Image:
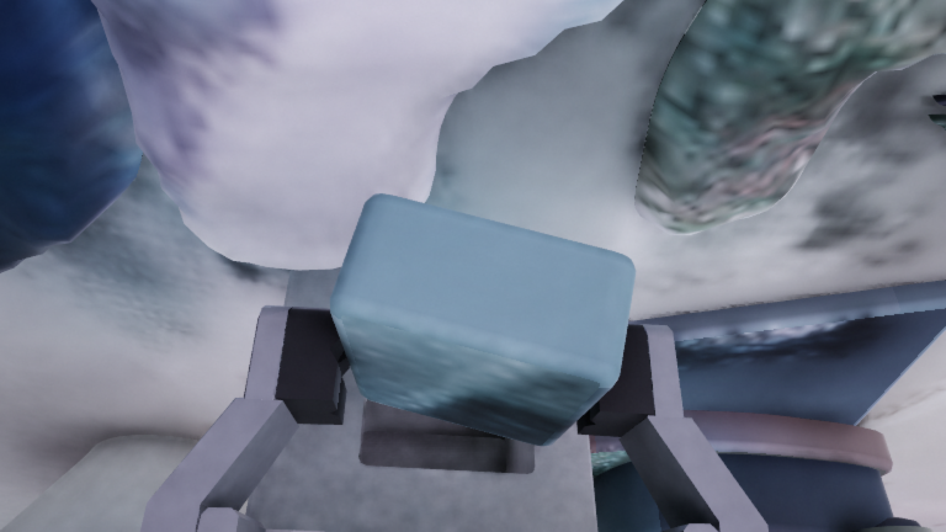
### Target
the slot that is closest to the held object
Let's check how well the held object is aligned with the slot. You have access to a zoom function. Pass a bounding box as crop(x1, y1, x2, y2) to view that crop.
crop(170, 2, 700, 532)
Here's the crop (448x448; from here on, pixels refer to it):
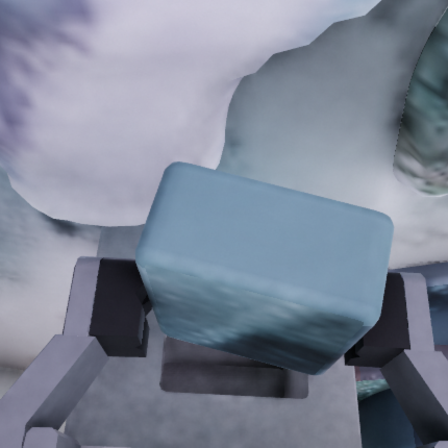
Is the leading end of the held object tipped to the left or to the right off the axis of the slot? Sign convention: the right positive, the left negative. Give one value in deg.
2
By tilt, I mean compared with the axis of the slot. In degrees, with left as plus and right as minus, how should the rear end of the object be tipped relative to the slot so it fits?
-2°
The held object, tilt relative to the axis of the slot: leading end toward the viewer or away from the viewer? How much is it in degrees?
away, 11 deg
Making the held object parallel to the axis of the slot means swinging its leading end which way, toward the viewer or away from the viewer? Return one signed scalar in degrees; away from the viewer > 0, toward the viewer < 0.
-11
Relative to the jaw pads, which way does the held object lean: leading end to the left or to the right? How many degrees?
right, 1 deg
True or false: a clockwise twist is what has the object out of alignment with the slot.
True
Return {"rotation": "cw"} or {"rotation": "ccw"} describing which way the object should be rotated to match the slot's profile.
{"rotation": "ccw"}
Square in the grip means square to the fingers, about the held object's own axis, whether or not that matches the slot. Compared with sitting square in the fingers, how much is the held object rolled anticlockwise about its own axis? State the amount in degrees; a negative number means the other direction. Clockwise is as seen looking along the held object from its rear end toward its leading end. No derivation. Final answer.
-13
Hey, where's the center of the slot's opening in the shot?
(235, 360)
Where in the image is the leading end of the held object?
(249, 320)
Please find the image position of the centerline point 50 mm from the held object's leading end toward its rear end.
(261, 256)
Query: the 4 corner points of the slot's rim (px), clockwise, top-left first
(165, 322), (305, 332), (309, 399), (158, 391)
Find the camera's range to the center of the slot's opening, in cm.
19.2 cm
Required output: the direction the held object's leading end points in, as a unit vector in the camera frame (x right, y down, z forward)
[-0.06, 0.41, 0.91]
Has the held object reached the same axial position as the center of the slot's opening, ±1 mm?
no
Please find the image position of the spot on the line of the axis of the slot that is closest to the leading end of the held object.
(250, 319)
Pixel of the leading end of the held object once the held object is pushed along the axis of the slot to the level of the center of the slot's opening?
(234, 361)
